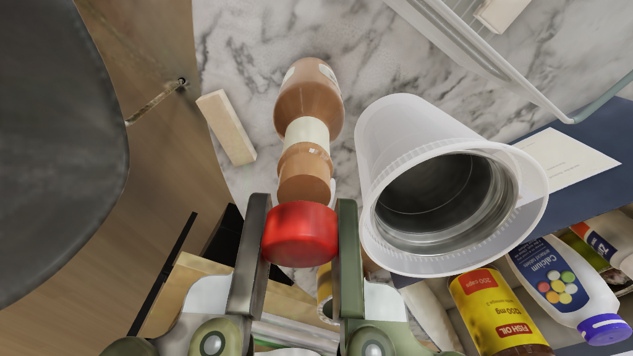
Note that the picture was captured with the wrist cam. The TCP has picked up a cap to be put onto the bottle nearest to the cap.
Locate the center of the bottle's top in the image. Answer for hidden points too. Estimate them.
[304, 196]
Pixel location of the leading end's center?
[302, 220]
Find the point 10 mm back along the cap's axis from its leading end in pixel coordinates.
[300, 248]
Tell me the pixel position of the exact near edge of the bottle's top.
[304, 174]
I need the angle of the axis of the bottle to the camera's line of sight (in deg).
39°
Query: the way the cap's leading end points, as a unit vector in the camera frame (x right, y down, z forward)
[0.01, -0.79, 0.61]
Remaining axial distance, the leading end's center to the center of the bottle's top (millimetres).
19.8 mm
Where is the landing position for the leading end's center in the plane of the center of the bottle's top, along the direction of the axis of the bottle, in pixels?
[302, 185]
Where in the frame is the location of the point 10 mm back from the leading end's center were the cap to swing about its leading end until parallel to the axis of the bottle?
[301, 243]
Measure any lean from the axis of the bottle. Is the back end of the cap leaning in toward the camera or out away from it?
away
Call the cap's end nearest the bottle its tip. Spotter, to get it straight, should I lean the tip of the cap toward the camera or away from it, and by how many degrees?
Away from the camera, 18°
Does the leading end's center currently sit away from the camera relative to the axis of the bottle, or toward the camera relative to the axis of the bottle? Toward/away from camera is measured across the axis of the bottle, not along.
toward
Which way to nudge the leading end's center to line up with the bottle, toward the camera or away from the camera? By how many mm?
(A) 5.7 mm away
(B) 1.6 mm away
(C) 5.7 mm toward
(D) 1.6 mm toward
A
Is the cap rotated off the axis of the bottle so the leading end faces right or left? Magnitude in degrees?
right, 1°
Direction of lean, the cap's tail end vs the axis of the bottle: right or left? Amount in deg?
left, 1°
